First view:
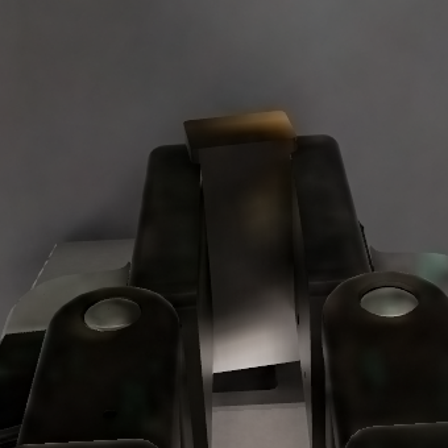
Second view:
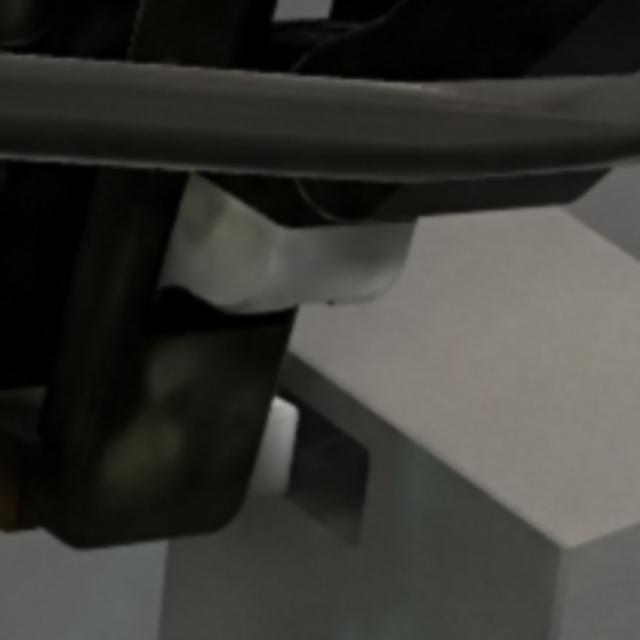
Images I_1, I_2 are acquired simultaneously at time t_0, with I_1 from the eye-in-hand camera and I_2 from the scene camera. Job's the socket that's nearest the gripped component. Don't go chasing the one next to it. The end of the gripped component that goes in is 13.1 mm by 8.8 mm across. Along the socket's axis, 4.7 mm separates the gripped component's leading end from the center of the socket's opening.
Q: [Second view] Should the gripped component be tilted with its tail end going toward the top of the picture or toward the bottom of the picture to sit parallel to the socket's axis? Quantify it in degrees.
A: 9° down
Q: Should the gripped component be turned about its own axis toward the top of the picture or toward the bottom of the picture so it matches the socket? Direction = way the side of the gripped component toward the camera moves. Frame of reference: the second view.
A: Down
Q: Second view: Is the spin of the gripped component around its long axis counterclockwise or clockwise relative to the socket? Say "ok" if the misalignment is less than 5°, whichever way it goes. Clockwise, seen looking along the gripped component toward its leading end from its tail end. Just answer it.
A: Counterclockwise
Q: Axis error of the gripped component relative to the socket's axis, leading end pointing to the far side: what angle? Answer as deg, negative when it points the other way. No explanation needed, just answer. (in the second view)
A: +7
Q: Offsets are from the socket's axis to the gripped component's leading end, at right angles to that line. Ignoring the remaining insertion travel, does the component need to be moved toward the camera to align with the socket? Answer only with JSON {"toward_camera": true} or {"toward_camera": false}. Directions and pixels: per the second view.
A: {"toward_camera": true}
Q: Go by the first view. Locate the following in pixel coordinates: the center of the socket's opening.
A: [221, 374]
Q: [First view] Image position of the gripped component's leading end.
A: [250, 348]
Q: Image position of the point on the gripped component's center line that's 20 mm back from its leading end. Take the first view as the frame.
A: [244, 214]
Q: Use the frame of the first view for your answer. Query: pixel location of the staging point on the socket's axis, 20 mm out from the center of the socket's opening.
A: [212, 233]
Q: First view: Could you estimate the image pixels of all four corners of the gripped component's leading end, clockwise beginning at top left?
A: [197, 336], [291, 323], [305, 360], [206, 374]
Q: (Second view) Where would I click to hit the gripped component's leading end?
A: [245, 430]
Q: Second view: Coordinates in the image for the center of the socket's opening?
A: [311, 462]
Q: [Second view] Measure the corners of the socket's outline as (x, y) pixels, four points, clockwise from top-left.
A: [264, 373], [371, 450], [358, 551], [253, 473]
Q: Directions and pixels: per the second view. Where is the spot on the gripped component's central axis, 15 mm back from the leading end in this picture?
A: [119, 446]
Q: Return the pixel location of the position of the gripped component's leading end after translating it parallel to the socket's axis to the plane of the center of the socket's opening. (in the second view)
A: [285, 417]
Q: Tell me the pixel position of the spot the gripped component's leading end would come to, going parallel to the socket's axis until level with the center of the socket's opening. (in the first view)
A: [252, 381]
